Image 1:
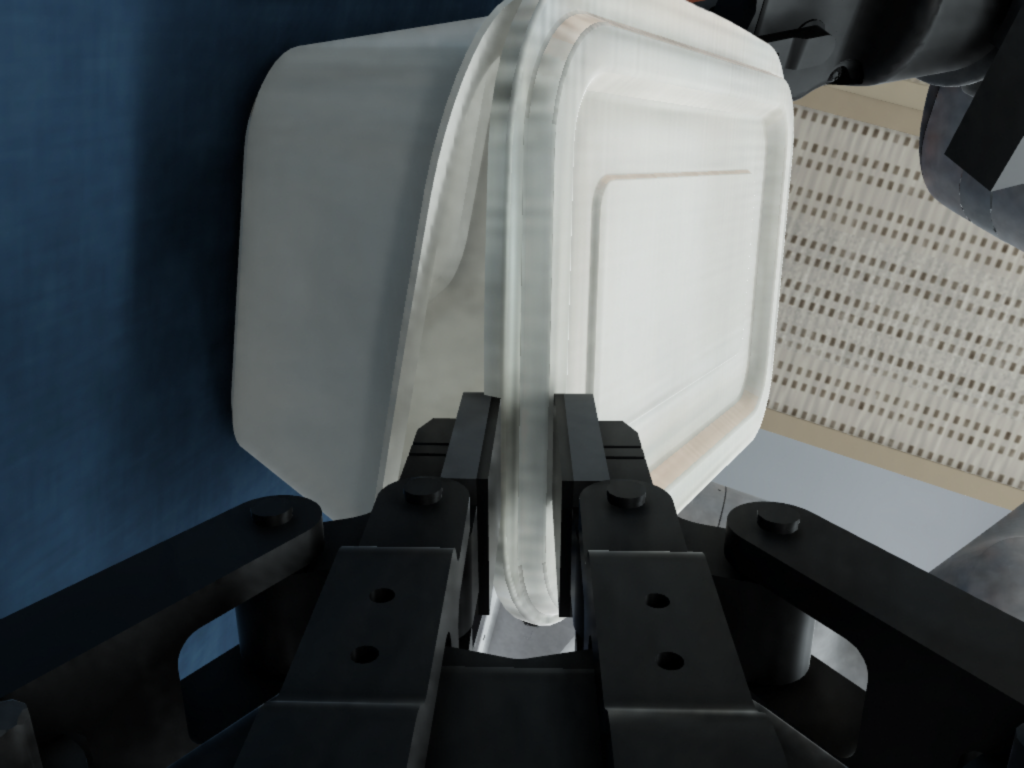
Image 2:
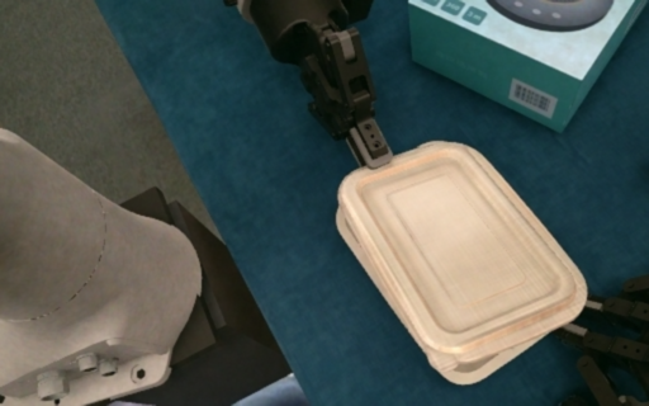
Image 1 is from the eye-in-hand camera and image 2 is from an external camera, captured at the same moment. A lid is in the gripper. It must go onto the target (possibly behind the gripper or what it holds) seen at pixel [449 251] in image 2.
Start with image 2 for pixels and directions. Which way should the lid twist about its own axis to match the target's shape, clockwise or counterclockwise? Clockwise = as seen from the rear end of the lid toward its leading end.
Counterclockwise

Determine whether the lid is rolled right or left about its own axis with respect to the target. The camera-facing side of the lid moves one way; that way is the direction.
Left

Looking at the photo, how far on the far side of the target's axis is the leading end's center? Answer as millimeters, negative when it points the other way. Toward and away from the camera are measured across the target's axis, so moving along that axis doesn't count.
-0.1

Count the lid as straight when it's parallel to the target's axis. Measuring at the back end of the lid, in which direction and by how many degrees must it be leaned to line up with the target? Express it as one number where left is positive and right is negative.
+4°

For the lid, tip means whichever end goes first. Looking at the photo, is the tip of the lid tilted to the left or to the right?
To the left.

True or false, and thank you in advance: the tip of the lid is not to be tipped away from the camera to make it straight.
False
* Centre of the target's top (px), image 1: (538,246)
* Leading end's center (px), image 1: (672,282)
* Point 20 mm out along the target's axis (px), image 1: (611,268)
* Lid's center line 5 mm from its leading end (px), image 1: (691,284)
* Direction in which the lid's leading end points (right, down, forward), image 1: [-0.87, -0.14, 0.47]
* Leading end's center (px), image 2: (452,237)
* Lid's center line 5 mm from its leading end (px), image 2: (452,233)
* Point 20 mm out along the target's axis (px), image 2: (450,244)
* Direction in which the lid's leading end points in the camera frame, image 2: [0.05, 0.66, 0.75]
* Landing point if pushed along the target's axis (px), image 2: (451,252)
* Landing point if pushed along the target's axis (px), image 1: (540,242)
